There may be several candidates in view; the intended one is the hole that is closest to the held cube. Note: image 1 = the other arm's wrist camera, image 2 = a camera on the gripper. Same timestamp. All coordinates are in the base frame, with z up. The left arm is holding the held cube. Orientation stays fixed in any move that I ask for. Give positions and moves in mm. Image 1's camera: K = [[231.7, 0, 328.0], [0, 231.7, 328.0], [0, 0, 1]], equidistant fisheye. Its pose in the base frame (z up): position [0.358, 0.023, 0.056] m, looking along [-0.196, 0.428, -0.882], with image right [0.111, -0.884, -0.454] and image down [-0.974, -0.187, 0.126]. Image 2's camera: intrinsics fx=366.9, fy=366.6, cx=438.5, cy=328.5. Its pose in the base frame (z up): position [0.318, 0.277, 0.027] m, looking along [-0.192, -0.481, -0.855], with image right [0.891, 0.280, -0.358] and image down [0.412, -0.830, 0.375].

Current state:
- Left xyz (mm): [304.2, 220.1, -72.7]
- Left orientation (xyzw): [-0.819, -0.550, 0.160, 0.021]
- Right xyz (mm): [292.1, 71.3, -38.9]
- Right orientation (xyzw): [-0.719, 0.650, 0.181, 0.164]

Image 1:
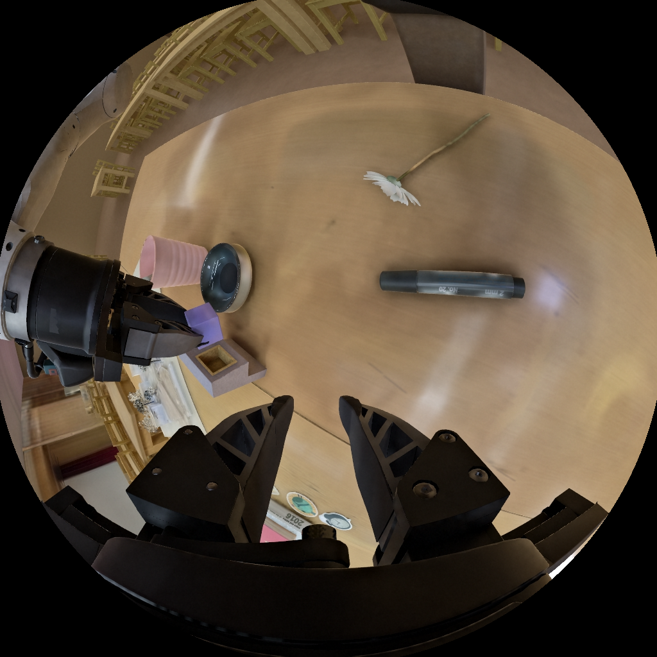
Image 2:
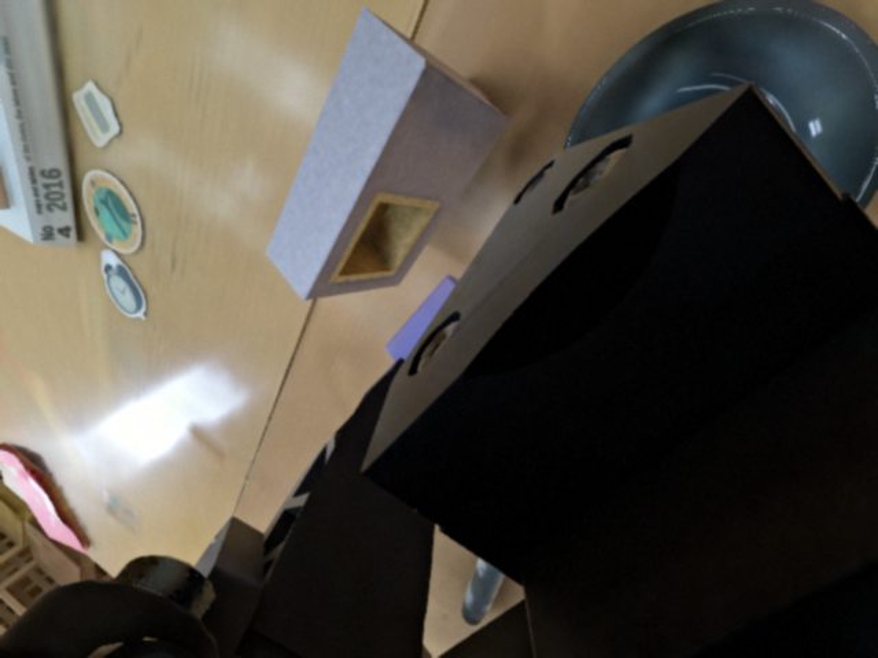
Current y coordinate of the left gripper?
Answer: 220.1
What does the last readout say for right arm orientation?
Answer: [-0.719, 0.650, 0.181, 0.164]
